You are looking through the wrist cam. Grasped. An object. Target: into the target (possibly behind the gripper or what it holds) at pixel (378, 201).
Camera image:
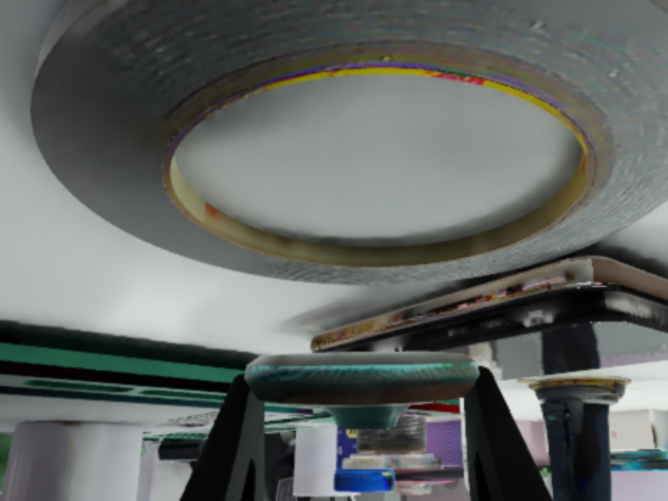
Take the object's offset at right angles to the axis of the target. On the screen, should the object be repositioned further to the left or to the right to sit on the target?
It should be repositioned further to the right.
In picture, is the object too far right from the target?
No
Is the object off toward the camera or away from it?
away
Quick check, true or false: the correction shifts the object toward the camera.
True
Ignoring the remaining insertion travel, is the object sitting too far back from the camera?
Yes.
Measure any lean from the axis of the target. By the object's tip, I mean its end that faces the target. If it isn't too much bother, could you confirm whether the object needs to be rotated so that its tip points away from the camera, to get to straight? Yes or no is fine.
Yes
